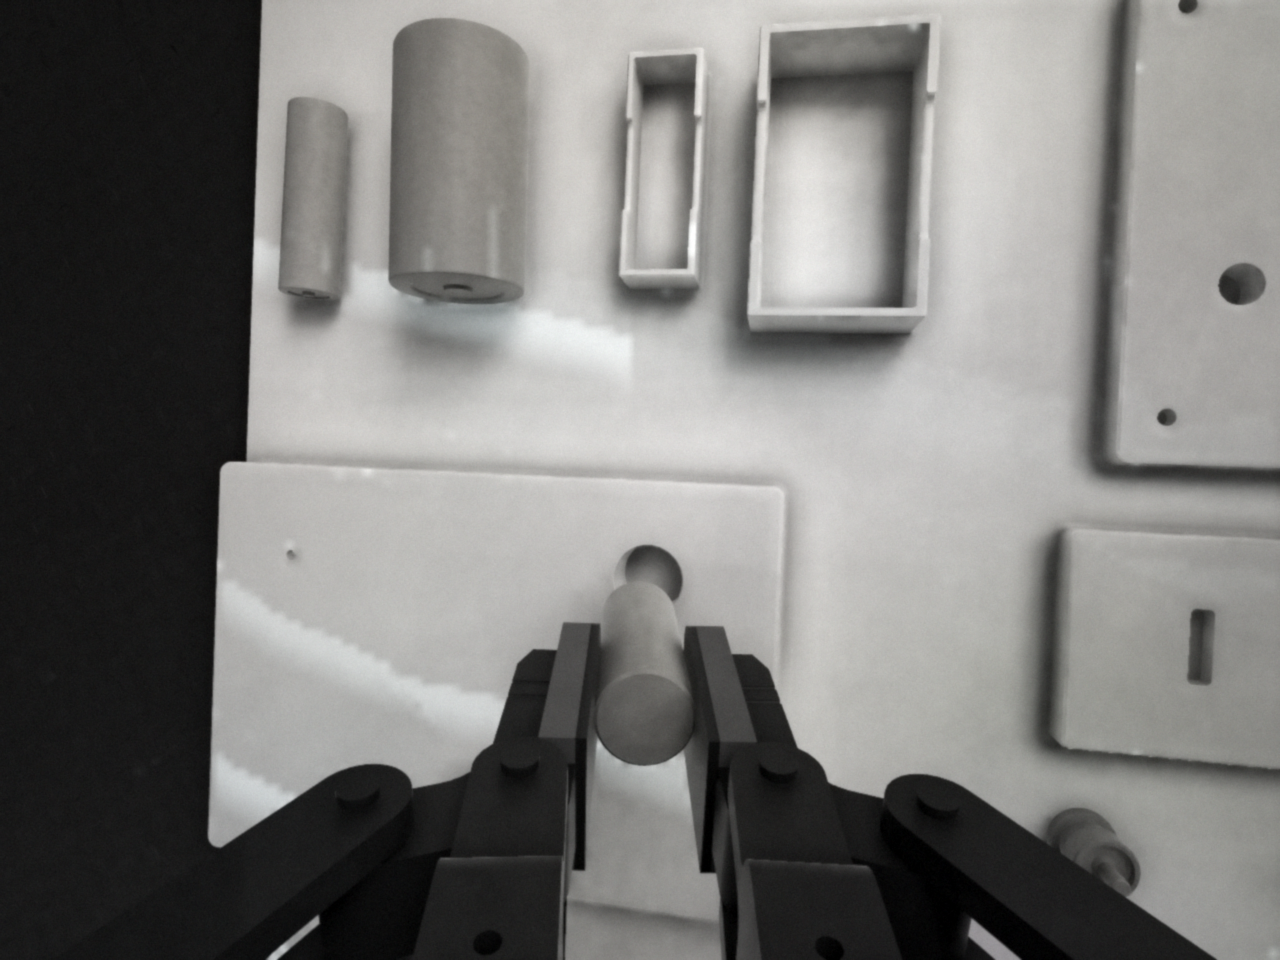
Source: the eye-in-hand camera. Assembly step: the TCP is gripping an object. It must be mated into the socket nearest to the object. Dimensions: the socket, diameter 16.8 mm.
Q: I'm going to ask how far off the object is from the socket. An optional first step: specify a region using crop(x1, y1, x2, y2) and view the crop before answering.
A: crop(470, 440, 770, 740)
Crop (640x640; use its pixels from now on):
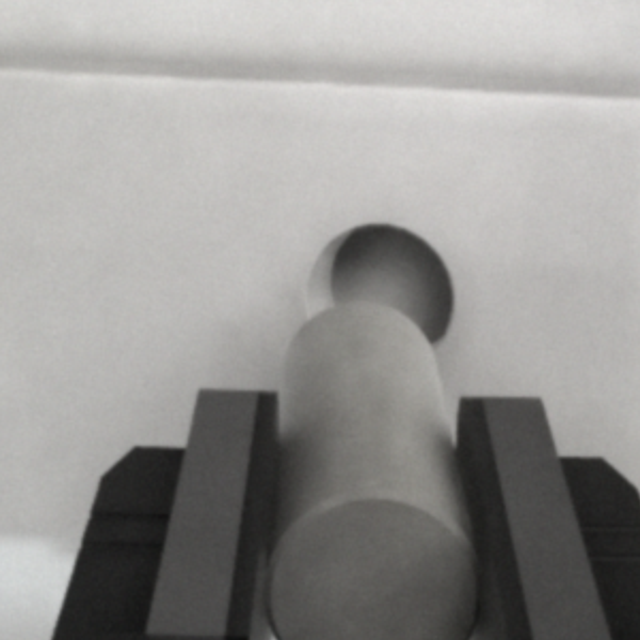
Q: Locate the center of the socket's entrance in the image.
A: (378, 298)
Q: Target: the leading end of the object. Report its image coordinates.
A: (359, 375)
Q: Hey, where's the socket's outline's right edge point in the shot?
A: (452, 300)
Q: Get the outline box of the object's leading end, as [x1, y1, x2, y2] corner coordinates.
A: [281, 300, 436, 449]
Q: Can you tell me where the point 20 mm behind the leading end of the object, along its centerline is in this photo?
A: (363, 446)
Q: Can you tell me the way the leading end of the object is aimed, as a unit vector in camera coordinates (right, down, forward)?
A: [-0.02, -0.15, 0.99]
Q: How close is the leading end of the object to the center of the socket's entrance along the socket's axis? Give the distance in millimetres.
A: Unclear when looking along the axis: roughly 10 to 29 mm. A side view would settle it.
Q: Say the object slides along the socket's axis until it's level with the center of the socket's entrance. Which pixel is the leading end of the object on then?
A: (384, 349)
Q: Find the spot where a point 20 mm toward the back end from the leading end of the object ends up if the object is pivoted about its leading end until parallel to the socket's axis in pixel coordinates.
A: (318, 415)
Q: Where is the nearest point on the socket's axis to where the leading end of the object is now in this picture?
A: (352, 319)
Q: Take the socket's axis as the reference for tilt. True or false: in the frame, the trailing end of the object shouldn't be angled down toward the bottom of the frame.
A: True
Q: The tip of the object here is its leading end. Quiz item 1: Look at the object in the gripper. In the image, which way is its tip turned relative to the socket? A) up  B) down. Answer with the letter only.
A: A
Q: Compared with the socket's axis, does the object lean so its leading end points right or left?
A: Left
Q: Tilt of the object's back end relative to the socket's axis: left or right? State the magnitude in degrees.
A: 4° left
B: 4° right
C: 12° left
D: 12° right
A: D
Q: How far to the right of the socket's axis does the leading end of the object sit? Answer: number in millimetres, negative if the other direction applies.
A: +1
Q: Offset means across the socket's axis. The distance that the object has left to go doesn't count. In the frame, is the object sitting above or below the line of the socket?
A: Below
